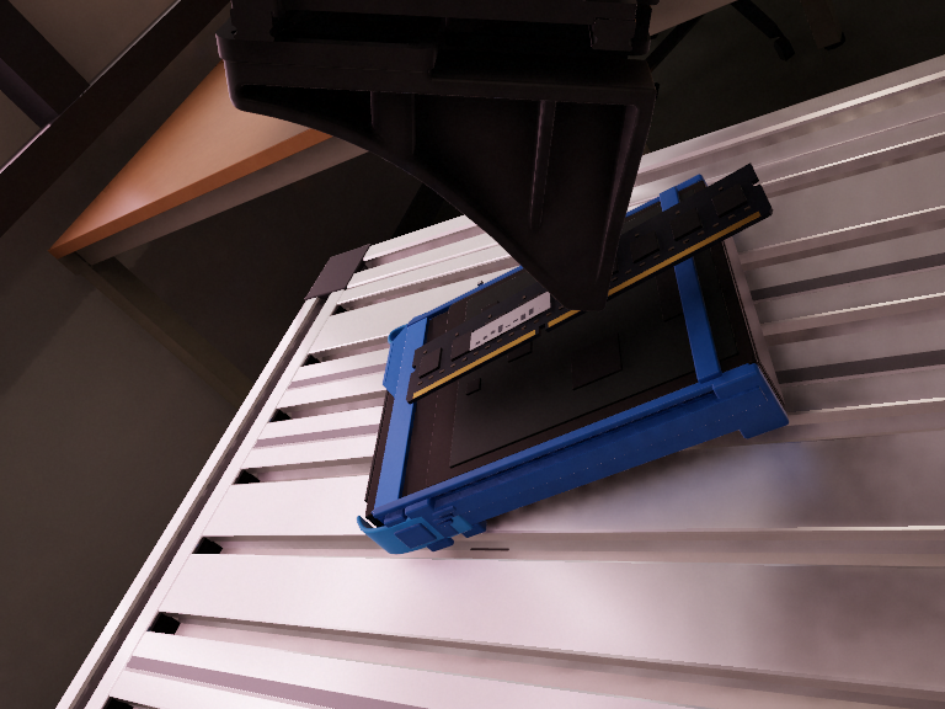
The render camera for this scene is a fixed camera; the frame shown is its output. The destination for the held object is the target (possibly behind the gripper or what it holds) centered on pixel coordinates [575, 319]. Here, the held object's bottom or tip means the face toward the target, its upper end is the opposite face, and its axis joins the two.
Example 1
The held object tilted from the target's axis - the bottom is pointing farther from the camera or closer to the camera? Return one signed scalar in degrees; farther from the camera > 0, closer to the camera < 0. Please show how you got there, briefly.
Bottom at (571, 295)
10 mm back along its center line: (555, 274)
If it were straight, that would be at (556, 274)
The difference has a component of 0.9 px farther from the camera
At about 1.61 px/mm, that's 0.9 / 1.61 = 0.6 mm
Its upper end leans asin(0.6 / 10) = 3° that way, so its bottom points closer to the camera
Answer: -3
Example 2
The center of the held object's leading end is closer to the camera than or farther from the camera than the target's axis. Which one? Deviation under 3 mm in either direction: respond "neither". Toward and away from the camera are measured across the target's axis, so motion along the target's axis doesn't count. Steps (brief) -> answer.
Bottom at (571, 295), target at (575, 319)
Gap along the axis ≈ 19.2 mm
Pushed straight on, it lands at (599, 333)
Its miss has a component of 25.0 px closer to the camera
Scale that way ≈ 1.66 px/mm
Offset = 25.0 / 1.66 = 15.1 mm
Answer: Closer
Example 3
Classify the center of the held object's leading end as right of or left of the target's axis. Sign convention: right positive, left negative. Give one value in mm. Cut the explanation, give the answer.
+4.0
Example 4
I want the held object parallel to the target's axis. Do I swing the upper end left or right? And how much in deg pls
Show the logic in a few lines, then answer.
Bottom at (571, 295)
10 mm back along its center line: (555, 274)
If it were straight, that would be at (556, 274)
The difference has a component of 0.8 px left
At about 3.13 px/mm, that's 0.8 / 3.13 = 0.3 mm
Its upper end leans asin(0.3 / 10) = 2° that way, so its bottom points right
Answer: Right, 2 deg
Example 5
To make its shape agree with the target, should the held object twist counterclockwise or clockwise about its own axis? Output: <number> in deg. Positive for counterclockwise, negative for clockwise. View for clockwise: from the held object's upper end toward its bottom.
-2
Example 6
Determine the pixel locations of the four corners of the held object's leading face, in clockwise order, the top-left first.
(419, 354), (754, 168), (776, 216), (409, 407)
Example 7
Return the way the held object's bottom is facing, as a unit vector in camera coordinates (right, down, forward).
[0.59, 0.65, 0.48]
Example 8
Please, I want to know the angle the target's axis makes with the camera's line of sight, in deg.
55 deg
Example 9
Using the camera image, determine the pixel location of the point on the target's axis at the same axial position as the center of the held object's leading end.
(548, 283)
